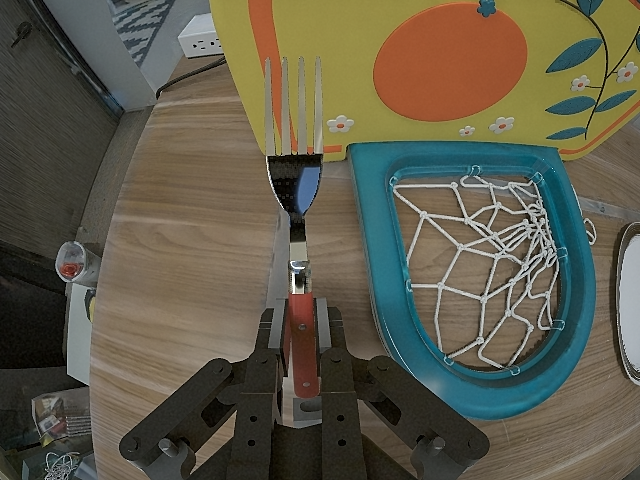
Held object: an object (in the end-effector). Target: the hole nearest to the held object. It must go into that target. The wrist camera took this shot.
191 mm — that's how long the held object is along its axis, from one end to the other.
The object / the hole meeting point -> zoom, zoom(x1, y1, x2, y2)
zoom(230, 310, 370, 450)
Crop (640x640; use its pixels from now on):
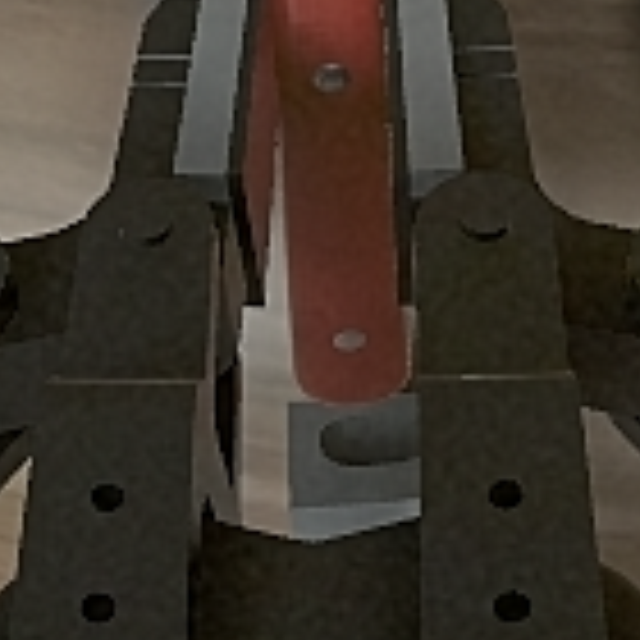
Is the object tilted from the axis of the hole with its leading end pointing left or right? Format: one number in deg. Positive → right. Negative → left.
-1
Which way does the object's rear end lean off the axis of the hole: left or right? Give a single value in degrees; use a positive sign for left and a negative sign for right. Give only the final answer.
-1
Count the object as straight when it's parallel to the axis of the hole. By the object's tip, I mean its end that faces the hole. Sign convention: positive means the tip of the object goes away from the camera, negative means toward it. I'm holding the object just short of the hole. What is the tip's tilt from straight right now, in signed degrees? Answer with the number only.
5
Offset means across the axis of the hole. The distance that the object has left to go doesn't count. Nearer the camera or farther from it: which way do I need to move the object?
Farther from it.
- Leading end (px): x=353, y=391
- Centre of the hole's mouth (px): x=376, y=438
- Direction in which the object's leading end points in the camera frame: [0.01, 0.93, 0.37]
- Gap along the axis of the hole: 17.6 mm
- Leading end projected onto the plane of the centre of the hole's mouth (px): x=361, y=460
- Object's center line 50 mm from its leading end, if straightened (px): x=327, y=138
